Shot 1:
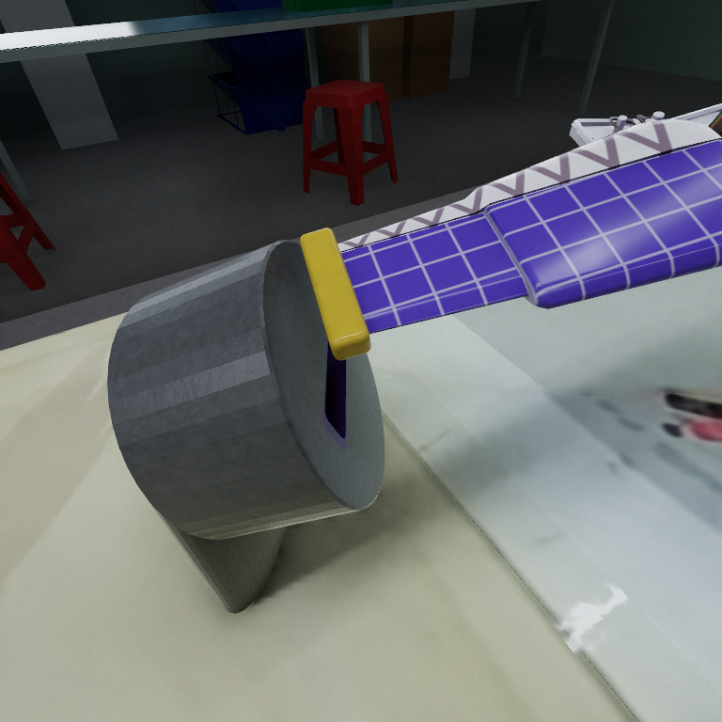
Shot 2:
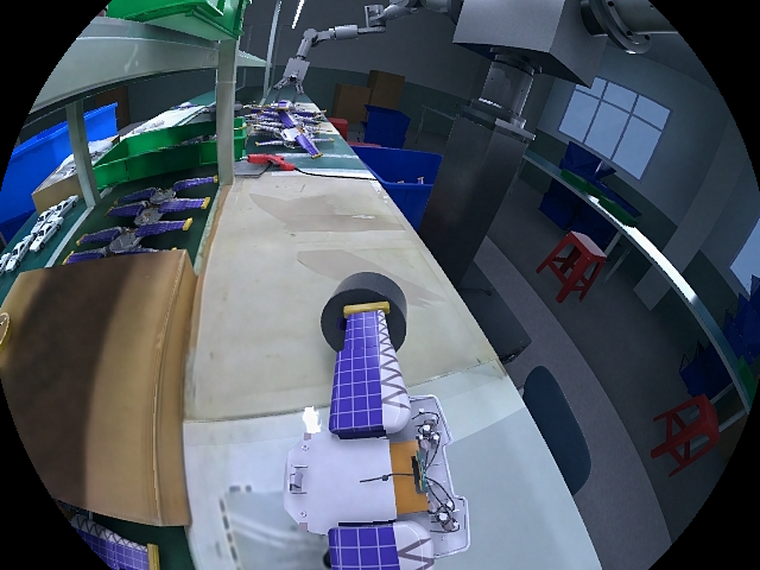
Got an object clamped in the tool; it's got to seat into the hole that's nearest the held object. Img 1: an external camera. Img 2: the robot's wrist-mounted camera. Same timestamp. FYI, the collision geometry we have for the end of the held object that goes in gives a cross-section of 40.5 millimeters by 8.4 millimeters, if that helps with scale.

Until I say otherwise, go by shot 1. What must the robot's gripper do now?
Swing the object's rear end 17° nearer to the camera, pivoting on its leading end. Turn it 15° clockwise, as seen from its rear end. Shift the object 22 mm toward the bottom of the picture and 18 mm further from the camera. Then push it straight in.
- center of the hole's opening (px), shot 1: [336, 370]
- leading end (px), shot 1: [315, 295]
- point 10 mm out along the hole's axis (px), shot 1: [366, 360]
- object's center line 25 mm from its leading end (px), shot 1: [404, 268]
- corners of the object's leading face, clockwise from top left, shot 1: [297, 233], [303, 254], [336, 364], [330, 348]
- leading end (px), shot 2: [366, 306]
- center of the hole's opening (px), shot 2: [362, 328]
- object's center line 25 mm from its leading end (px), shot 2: [367, 325]
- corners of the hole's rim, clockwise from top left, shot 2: [340, 317], [386, 328], [384, 339], [339, 329]
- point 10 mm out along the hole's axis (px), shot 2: [360, 334]
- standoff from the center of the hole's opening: 7 mm
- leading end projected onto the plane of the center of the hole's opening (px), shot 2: [367, 302]
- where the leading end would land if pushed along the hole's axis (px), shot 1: [291, 304]
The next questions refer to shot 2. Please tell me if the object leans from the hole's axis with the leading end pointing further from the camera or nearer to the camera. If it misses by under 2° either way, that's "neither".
nearer
